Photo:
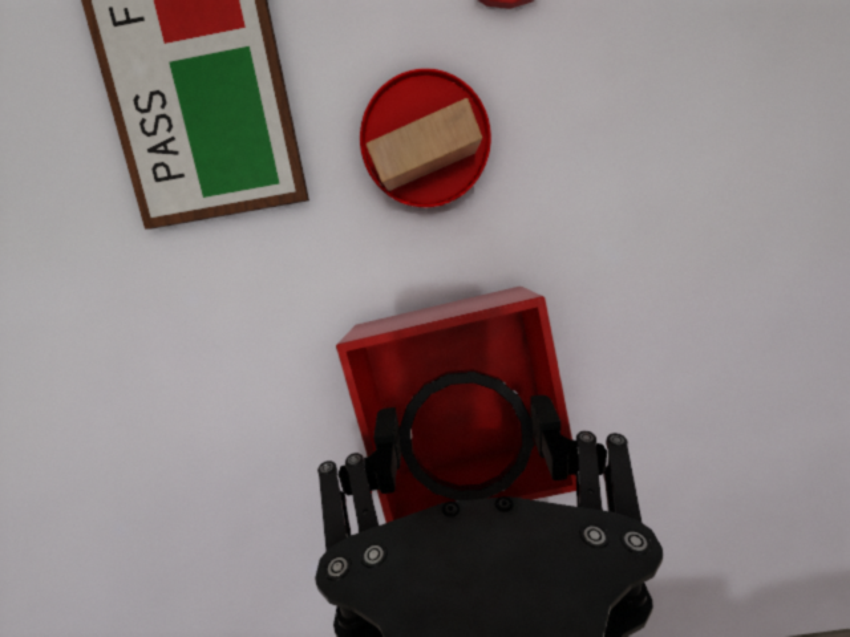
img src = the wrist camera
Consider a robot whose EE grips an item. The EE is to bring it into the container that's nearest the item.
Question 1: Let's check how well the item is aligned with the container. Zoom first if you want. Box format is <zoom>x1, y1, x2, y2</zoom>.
<zoom>230, 170, 630, 570</zoom>
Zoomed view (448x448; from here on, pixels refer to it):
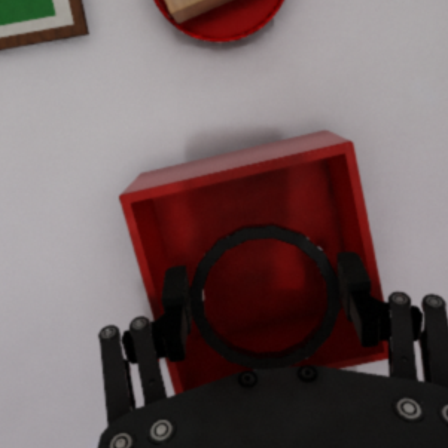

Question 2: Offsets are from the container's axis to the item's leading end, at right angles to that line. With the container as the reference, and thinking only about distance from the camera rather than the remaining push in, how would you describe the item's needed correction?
Closer to the camera

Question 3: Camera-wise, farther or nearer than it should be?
Farther

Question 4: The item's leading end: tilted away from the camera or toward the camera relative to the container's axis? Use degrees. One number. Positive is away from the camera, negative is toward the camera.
5
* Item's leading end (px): (264, 294)
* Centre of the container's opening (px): (260, 279)
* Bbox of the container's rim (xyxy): [129, 152, 385, 394]
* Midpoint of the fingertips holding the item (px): (262, 274)
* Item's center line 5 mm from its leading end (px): (264, 299)
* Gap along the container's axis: 0.0041 m
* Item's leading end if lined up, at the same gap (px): (261, 283)
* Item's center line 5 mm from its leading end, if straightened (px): (265, 300)
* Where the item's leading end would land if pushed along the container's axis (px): (263, 289)
